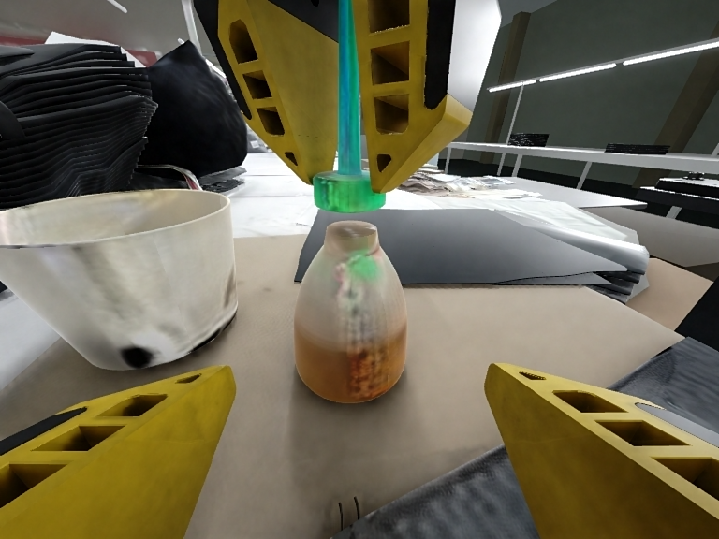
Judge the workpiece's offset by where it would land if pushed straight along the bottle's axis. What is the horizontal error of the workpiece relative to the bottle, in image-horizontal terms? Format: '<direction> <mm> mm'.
left 1 mm

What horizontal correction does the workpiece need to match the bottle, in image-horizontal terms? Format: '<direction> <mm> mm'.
right 1 mm
